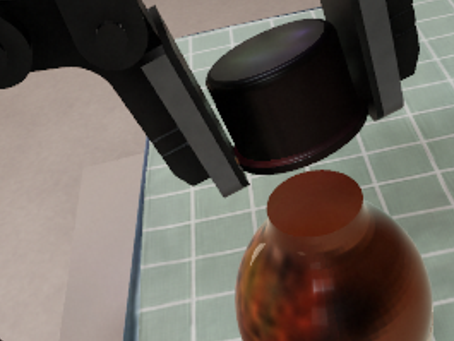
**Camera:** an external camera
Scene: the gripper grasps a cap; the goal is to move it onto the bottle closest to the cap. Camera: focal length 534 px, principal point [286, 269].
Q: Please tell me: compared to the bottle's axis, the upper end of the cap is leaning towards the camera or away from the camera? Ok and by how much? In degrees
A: Away, 9.2°

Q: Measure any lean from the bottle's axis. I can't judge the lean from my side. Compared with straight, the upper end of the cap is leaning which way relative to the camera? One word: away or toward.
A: away

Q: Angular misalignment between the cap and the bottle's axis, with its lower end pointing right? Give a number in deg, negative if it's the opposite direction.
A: 10.6

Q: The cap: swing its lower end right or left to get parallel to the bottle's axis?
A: Left
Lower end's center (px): [300, 133]
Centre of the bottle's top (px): [314, 201]
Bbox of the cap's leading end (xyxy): [235, 95, 368, 175]
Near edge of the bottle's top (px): [320, 236]
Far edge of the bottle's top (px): [308, 170]
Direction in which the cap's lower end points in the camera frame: [0.36, 0.71, 0.61]
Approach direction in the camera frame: [0.17, 0.64, 0.75]
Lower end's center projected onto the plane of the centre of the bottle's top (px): [312, 201]
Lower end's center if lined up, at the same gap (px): [301, 133]
